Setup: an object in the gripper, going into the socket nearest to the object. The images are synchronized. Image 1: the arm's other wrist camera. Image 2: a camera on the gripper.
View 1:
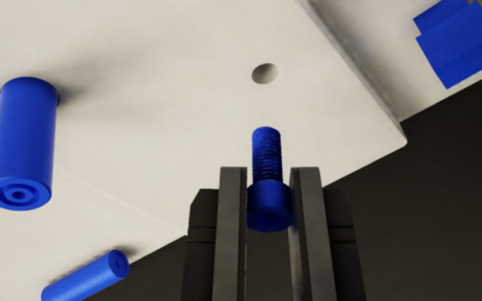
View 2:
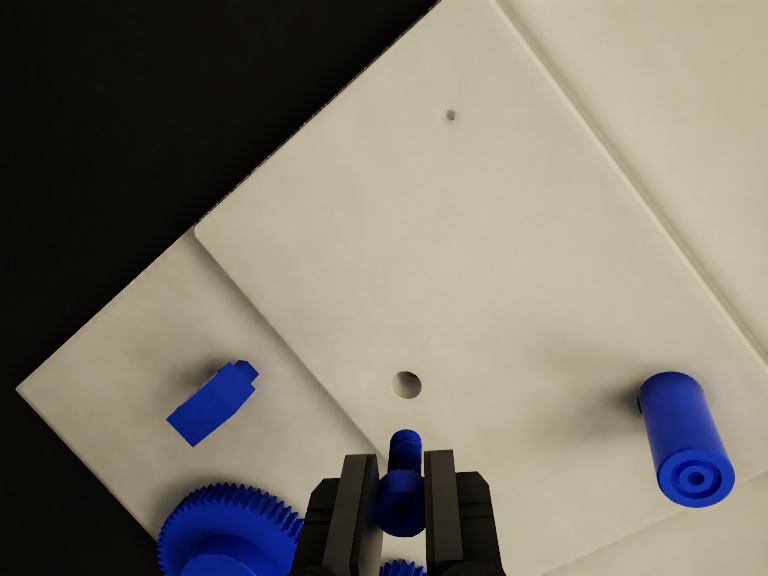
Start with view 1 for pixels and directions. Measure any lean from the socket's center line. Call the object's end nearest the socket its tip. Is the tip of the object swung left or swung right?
It's swung right.

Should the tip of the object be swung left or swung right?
It should be swung left.

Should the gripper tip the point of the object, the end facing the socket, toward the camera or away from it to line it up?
Toward the camera

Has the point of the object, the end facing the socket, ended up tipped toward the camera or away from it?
Away from it

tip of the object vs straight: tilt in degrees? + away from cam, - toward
+3°

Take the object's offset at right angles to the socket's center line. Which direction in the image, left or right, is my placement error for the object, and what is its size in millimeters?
Left, 4.7 mm

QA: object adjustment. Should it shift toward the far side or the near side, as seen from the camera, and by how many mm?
Far side, 3.5 mm

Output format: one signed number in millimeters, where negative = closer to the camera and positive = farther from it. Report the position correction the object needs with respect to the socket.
3.5
